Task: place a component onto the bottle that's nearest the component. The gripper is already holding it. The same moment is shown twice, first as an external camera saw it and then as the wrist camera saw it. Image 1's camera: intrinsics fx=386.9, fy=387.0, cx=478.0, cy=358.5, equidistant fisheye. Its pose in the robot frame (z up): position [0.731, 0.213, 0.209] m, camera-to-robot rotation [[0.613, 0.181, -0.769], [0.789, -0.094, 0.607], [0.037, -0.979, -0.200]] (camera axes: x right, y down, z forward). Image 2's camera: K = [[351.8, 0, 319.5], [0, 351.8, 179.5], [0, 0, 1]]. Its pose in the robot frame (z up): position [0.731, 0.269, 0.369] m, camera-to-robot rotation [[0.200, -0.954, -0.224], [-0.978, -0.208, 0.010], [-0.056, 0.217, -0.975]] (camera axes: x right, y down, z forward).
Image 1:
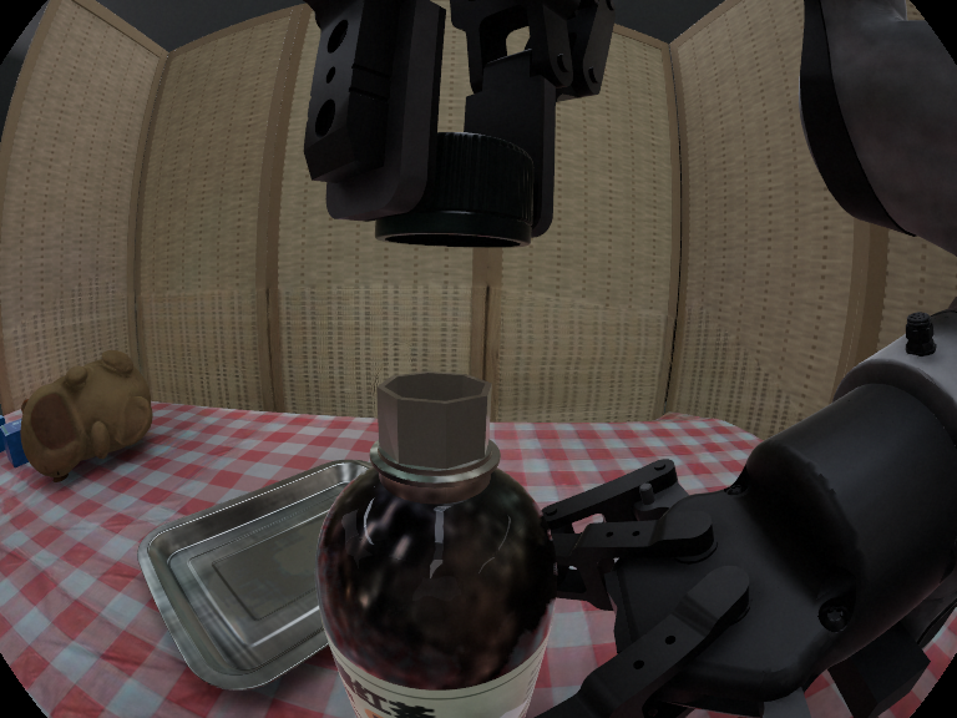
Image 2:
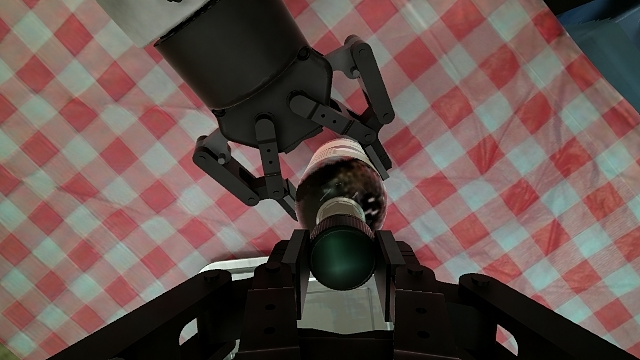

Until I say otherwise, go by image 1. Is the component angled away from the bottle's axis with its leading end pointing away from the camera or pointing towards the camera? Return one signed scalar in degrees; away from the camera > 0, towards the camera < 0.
1
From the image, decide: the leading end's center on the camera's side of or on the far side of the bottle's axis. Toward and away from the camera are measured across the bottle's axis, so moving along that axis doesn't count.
Camera's side
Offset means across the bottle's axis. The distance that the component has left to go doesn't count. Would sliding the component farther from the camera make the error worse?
No
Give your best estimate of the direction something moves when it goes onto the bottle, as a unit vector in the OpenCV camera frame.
[-0.04, 0.98, 0.20]
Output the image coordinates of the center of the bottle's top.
(435, 384)
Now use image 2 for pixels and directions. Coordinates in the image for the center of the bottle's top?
(340, 230)
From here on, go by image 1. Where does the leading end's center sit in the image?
(452, 241)
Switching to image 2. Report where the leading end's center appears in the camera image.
(342, 244)
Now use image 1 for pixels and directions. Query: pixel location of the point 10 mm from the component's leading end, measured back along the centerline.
(455, 191)
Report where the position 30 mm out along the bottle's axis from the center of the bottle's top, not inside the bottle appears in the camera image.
(438, 239)
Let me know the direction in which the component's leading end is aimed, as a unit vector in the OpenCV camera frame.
[-0.05, 0.98, 0.21]
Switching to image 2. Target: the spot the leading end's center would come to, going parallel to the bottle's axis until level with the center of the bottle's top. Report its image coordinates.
(341, 222)
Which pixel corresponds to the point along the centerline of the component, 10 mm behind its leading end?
(342, 252)
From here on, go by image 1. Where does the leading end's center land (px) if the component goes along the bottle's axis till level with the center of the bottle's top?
(448, 389)
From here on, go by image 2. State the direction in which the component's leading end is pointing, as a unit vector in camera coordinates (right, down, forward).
[0.05, -0.20, 0.98]
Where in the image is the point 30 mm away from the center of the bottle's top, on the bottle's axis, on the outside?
(340, 253)
